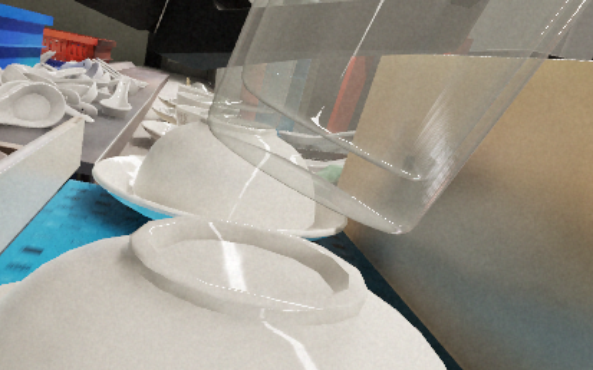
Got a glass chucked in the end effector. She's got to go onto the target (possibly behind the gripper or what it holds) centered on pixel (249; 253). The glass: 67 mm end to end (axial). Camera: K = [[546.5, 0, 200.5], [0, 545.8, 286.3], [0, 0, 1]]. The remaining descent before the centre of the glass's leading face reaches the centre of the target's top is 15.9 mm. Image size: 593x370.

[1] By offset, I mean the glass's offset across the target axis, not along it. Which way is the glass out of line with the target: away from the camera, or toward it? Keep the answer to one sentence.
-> It is out of line toward the camera.

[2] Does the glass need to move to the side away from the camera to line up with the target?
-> Yes

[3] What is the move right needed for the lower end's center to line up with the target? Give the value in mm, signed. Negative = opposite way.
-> -6.3

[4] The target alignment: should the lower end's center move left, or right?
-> Left

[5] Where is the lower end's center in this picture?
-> (303, 181)

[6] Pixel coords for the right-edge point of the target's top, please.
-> (369, 283)

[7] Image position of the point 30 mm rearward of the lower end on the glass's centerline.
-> (400, 11)

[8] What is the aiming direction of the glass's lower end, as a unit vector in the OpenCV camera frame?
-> [-0.45, 0.82, 0.35]

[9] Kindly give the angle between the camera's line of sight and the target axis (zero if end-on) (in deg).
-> 72.1°

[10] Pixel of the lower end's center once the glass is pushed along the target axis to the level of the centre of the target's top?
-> (280, 263)
